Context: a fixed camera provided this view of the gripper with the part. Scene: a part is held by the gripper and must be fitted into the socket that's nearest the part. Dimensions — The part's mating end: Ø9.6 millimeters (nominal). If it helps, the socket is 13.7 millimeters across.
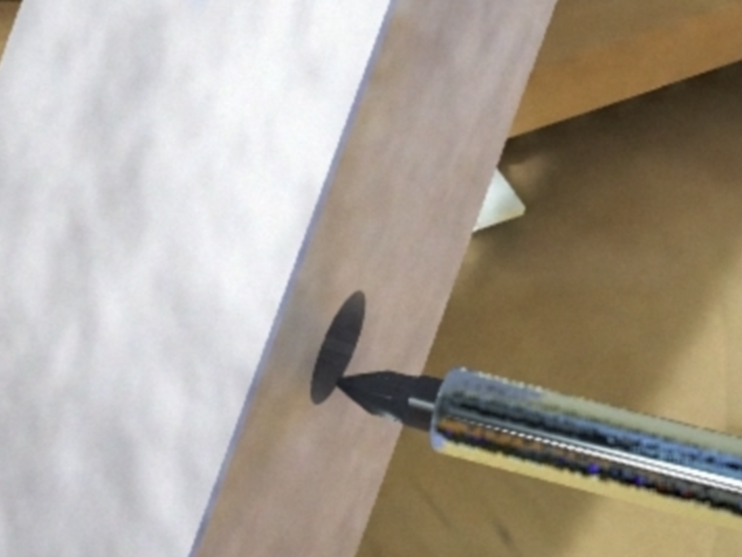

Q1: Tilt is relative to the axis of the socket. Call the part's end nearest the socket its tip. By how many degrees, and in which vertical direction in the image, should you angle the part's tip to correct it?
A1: 8° up
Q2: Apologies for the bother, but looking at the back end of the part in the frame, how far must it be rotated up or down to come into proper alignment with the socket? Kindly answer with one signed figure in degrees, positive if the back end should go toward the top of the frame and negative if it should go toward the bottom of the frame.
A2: -8°
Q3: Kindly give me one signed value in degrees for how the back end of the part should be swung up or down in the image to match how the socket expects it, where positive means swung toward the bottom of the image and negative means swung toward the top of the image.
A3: +8°
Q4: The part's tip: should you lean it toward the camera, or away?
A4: toward
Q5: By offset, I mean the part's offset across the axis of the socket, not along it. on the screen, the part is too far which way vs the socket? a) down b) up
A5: a
